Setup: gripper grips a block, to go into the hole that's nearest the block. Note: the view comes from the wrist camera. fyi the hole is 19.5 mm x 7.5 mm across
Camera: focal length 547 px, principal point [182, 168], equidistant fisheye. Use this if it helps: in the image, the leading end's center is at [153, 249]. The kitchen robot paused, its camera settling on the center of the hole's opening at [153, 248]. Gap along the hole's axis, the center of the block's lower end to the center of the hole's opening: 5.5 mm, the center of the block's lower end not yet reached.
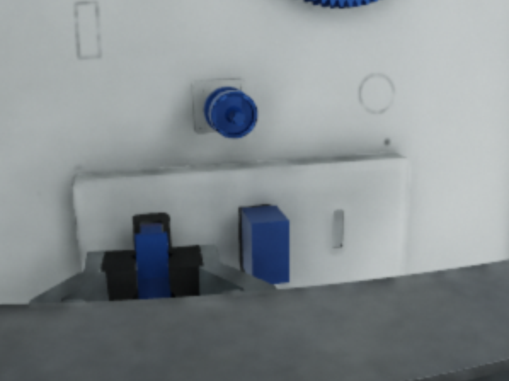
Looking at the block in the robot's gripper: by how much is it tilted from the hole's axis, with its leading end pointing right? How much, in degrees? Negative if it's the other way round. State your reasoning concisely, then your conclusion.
Leading end at [153, 249]
20 mm back along its center line: [154, 281]
If it were straight, that would be at [154, 273]
The difference has a component of 1.1 px left
At about 3.45 px/mm, that's 1.1 / 3.45 = 0.3 mm
Its back end leans asin(0.3 / 20) = 1° that way, so its leading end points right
=> 1

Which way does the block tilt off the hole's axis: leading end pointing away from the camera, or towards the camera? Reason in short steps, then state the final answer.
Leading end at [153, 249]
20 mm back along its center line: [154, 281]
If it were straight, that would be at [154, 273]
The difference has a component of 7.3 px away from the camera
At about 3.14 px/mm, that's 7.3 / 3.14 = 2.3 mm
Its back end leans asin(2.3 / 20) = 7° that way, so its leading end points towards the camera
=> towards

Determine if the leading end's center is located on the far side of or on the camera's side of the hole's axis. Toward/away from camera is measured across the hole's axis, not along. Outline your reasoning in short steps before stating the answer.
Leading end at [153, 249], hole at [153, 248]
Gap along the axis ≈ 5.5 mm
Pushed straight in, it lands at [152, 243]
Its miss has a component of 4.6 px towards the camera
Scale that way ≈ 2.8 px/mm
Offset = 4.6 / 2.8 = 1.6 mm
=> camera's side

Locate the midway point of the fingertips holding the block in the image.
[153, 268]

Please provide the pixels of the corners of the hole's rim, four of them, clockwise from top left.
[139, 221], [162, 219], [166, 274], [144, 275]

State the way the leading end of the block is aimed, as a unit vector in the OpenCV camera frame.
[-0.06, -0.32, 0.94]

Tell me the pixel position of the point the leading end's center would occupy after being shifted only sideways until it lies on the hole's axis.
[153, 254]
